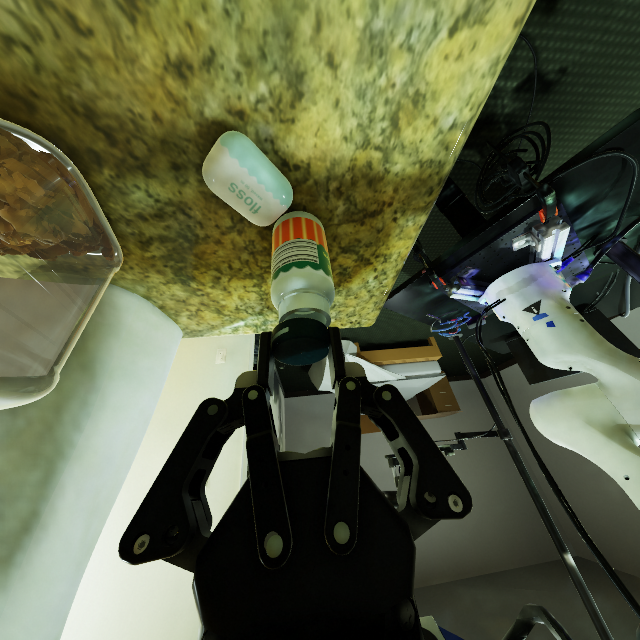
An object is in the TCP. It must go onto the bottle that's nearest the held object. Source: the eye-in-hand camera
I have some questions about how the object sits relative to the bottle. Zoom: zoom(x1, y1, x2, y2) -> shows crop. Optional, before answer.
zoom(230, 290, 340, 400)
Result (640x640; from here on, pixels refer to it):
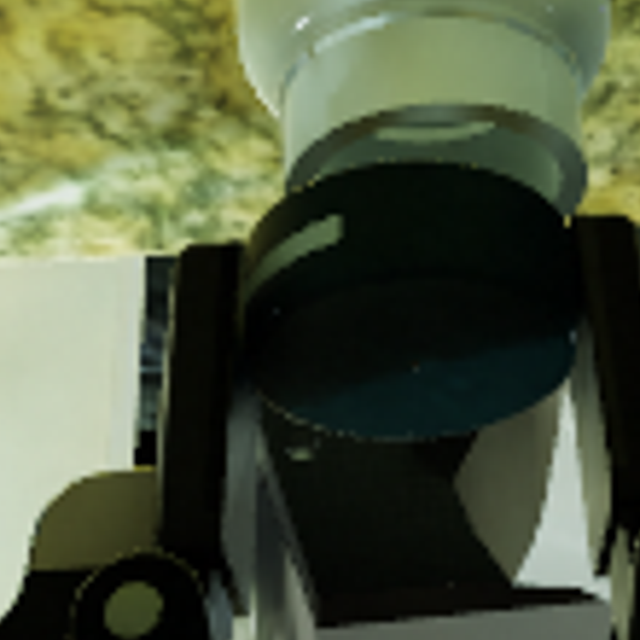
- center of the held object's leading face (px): (410,262)
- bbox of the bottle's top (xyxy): [284, 103, 587, 266]
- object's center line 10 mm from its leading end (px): (413,331)
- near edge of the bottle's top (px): (433,102)
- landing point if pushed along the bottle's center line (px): (406,204)
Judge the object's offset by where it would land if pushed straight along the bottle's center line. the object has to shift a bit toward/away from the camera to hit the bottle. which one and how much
toward, 2.2 mm
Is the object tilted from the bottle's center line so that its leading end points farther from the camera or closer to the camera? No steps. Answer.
farther
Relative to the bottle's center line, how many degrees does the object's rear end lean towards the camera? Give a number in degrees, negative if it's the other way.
6
